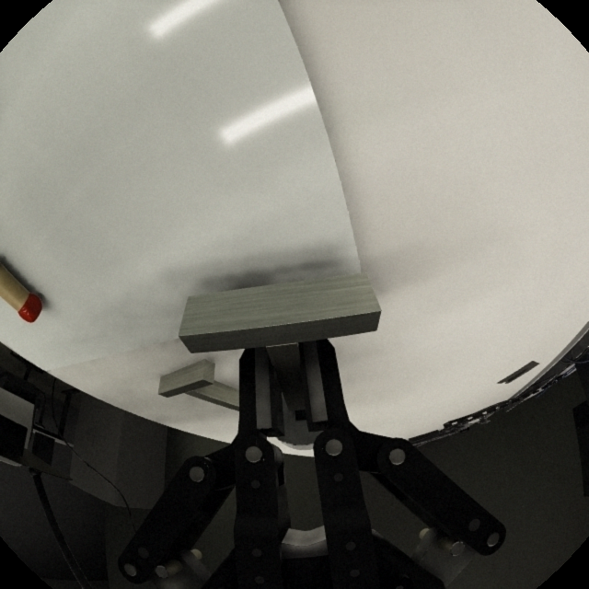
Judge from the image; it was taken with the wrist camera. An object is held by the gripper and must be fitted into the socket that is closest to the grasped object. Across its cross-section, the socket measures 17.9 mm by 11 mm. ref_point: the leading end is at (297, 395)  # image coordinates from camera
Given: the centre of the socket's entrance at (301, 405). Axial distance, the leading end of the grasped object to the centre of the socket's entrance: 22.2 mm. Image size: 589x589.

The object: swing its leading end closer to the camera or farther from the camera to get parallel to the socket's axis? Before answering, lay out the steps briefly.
If it were straight, the object would be seen about 19° from end-on
It's seen about 23° from end-on
Its back end leans 23 - 19 = 4° farther from the camera, so its leading end points closer to the camera
=> Farther
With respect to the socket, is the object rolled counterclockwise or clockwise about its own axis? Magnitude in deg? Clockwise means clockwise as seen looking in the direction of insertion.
Counterclockwise, 2°
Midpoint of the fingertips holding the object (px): (287, 343)
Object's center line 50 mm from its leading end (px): (284, 340)
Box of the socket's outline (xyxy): [291, 390, 311, 421]
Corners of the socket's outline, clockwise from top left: (291, 392), (309, 390), (311, 419), (292, 421)
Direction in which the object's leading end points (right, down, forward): [0.10, 0.70, 0.71]
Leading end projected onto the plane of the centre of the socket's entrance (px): (300, 406)
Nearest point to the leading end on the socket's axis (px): (297, 394)
